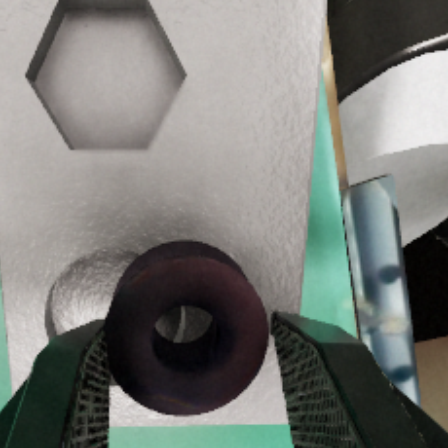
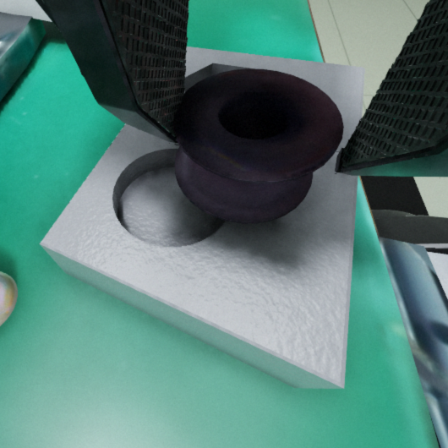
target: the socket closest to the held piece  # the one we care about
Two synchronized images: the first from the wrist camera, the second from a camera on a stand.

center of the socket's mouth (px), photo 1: (114, 321)
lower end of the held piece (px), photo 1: (182, 313)
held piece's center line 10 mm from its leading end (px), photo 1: (186, 329)
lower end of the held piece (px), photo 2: (239, 166)
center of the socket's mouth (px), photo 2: (170, 191)
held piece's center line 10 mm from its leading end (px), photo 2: (248, 137)
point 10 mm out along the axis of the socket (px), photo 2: (171, 170)
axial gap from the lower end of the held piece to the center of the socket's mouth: 12.4 mm
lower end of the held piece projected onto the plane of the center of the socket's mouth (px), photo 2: (230, 194)
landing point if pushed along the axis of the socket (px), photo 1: (178, 299)
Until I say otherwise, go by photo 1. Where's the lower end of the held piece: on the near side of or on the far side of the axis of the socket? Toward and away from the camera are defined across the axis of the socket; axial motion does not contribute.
near side
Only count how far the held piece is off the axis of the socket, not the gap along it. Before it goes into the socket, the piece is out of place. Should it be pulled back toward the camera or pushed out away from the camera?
Pushed out
